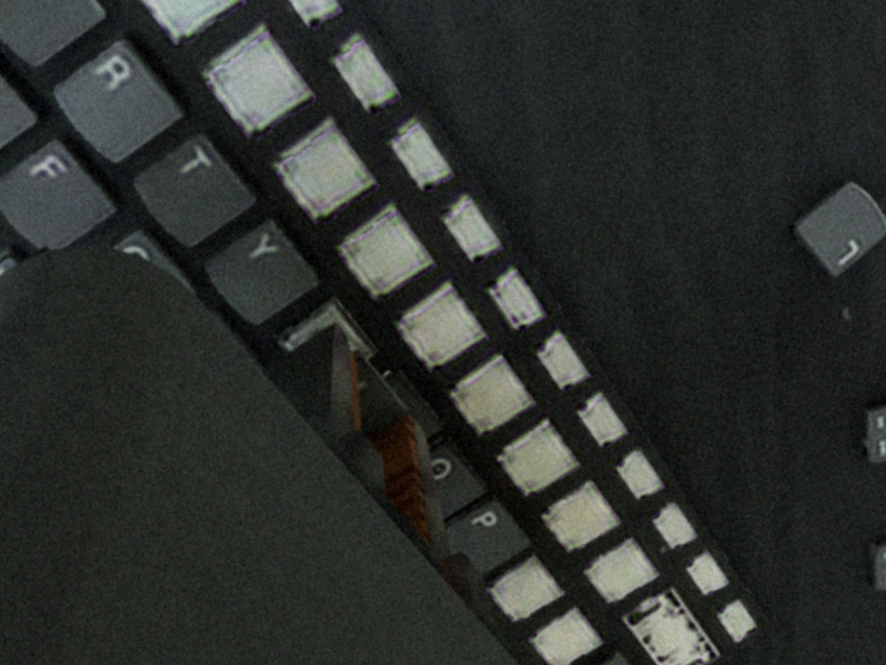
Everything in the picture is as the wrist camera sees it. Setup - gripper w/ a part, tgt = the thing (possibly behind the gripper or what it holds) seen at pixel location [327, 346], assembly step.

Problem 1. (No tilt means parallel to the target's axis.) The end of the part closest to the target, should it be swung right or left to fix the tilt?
It should be swung left.
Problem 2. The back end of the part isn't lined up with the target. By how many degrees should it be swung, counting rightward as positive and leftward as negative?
+7°
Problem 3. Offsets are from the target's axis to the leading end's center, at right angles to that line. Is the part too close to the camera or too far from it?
Too far
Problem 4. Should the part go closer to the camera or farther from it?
Closer
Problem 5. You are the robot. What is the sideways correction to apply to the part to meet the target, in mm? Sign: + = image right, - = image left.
-1 mm
